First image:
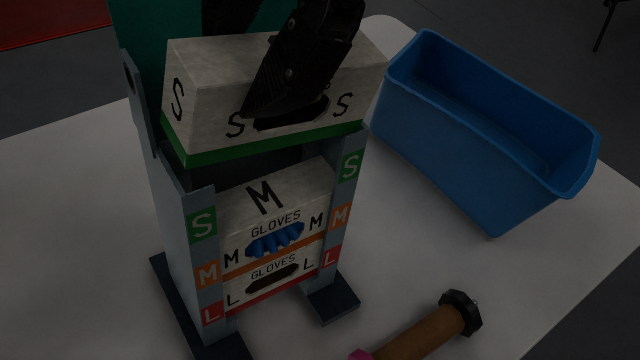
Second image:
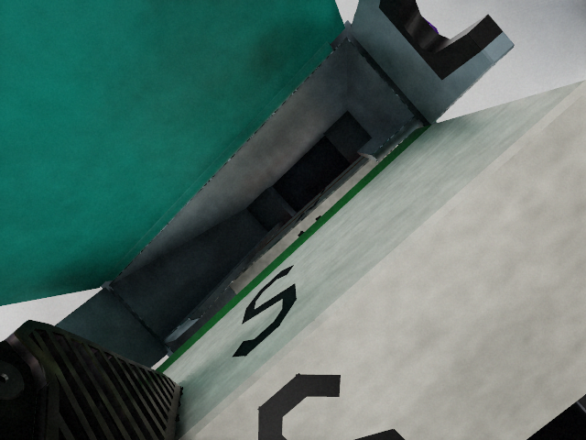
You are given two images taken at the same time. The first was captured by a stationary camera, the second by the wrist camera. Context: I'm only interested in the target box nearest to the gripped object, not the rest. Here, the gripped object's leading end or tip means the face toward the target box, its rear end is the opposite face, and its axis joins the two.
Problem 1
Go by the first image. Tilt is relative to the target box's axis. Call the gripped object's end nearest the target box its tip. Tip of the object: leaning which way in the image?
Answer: Left
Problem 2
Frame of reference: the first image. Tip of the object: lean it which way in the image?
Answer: Right
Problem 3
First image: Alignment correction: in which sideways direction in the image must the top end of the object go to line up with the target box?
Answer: Left
